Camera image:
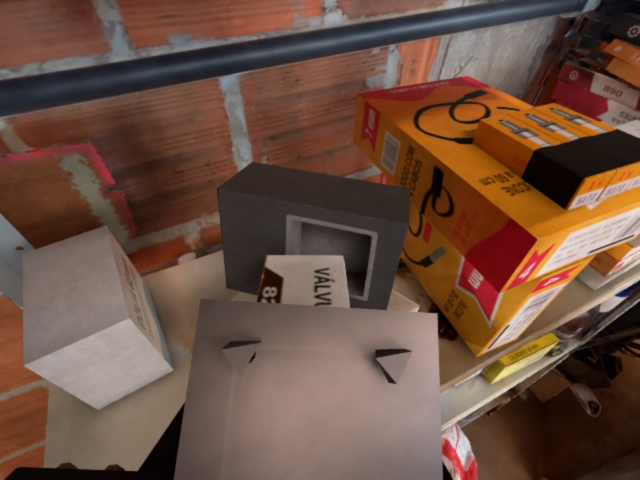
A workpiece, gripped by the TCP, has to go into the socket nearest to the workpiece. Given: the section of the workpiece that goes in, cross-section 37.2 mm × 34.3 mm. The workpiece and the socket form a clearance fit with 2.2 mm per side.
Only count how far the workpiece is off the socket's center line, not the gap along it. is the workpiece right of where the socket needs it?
no
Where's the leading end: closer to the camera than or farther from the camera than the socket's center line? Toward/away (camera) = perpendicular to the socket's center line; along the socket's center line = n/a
farther
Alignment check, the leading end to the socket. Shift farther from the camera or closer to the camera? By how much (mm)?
closer, 6 mm
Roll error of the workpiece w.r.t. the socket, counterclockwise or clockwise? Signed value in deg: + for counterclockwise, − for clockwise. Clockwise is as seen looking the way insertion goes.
5
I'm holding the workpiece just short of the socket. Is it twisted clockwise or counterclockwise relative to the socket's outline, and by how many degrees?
Counterclockwise, 5 degrees.
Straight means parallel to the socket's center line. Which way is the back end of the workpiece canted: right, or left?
It's canted right.
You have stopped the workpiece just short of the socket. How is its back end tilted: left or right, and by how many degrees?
Right, 14°
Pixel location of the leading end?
(307, 283)
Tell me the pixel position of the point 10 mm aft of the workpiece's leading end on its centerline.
(306, 297)
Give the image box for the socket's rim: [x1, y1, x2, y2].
[289, 219, 375, 296]
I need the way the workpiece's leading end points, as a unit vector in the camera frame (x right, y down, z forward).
[-0.01, -0.53, 0.85]
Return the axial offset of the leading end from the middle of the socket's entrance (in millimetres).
16 mm
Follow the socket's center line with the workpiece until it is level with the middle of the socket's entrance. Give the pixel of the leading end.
(315, 264)
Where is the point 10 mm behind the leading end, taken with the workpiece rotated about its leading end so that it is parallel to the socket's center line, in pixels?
(301, 296)
